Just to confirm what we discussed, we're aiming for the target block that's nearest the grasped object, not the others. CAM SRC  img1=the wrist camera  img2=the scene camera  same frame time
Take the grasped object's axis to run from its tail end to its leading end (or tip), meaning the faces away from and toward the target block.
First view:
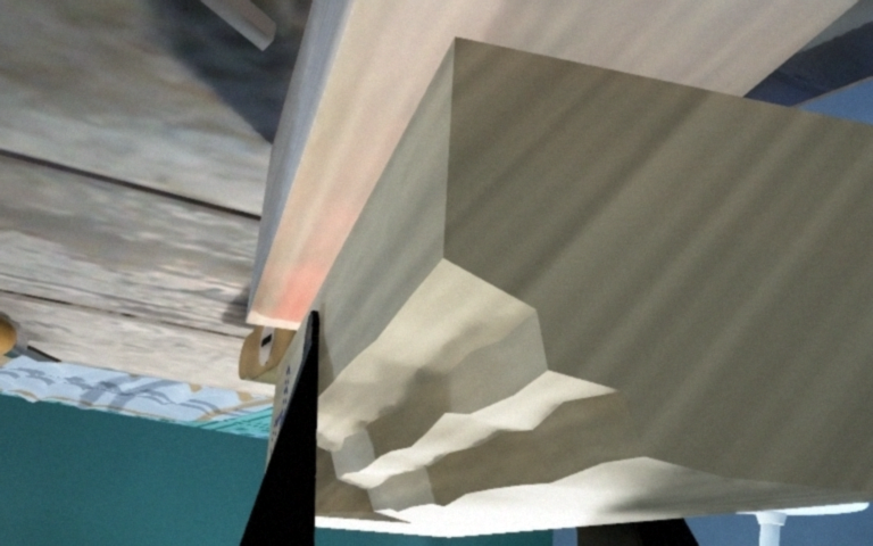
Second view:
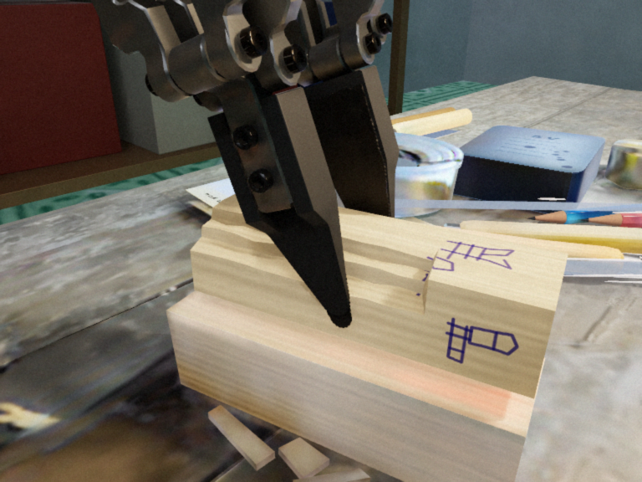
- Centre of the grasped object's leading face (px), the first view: (456, 296)
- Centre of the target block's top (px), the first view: (429, 226)
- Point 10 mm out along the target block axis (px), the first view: (422, 313)
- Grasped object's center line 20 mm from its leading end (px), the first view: (446, 476)
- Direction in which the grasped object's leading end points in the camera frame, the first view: [0.06, -0.95, 0.32]
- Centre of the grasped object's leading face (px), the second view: (361, 309)
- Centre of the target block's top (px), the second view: (342, 332)
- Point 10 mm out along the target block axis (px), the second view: (343, 303)
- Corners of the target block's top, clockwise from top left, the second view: (164, 310), (228, 266), (546, 357), (527, 438)
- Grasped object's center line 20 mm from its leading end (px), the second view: (364, 248)
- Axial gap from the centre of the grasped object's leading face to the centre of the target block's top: 6.3 mm
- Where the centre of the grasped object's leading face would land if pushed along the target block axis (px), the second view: (360, 327)
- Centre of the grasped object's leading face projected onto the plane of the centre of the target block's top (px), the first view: (460, 244)
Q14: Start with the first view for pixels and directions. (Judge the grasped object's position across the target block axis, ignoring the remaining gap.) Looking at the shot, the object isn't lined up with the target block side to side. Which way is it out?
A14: Right
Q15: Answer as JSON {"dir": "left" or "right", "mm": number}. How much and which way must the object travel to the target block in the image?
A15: {"dir": "left", "mm": 3.6}
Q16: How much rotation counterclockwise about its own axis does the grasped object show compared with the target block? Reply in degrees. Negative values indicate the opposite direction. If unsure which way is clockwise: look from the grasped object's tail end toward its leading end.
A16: 0
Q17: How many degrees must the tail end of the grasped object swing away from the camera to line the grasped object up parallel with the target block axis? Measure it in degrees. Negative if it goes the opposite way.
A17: 0
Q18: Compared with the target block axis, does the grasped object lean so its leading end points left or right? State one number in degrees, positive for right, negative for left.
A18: 0
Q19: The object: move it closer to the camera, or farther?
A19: Closer
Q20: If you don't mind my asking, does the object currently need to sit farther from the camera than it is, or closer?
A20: closer
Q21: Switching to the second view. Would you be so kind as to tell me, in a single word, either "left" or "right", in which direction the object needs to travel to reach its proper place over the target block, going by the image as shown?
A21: left
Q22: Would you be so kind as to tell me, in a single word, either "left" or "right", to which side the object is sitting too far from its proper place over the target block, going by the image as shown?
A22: right
